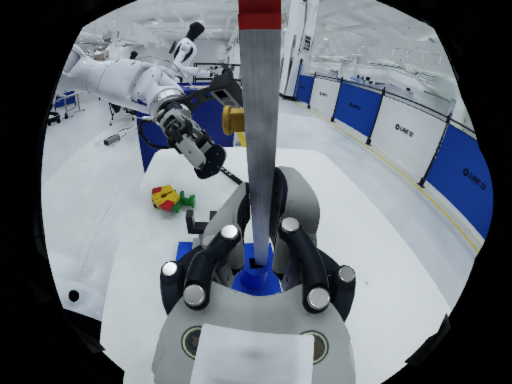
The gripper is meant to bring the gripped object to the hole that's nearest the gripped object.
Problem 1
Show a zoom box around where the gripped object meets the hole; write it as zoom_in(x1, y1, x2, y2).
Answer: zoom_in(210, 220, 310, 320)
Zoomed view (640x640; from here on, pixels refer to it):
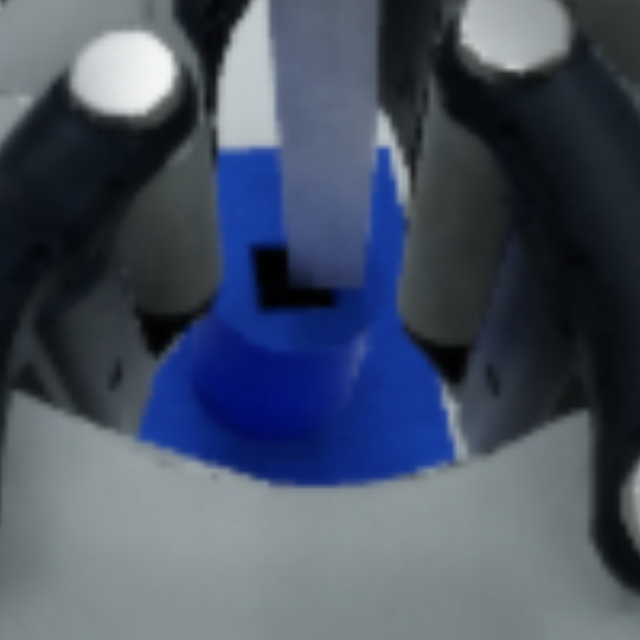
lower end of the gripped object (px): (327,254)
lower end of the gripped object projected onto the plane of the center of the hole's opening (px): (324,266)
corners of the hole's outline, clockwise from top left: (251,245), (326,243), (336,306), (258,309)
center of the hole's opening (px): (293,275)
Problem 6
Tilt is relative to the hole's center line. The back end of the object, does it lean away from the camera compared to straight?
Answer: No
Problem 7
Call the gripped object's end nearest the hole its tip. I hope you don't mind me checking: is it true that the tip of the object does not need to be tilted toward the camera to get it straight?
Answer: No
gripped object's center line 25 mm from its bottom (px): (327,210)
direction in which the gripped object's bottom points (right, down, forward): [0.02, 0.62, 0.78]
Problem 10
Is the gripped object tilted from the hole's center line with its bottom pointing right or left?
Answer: right
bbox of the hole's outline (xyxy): [251, 243, 336, 309]
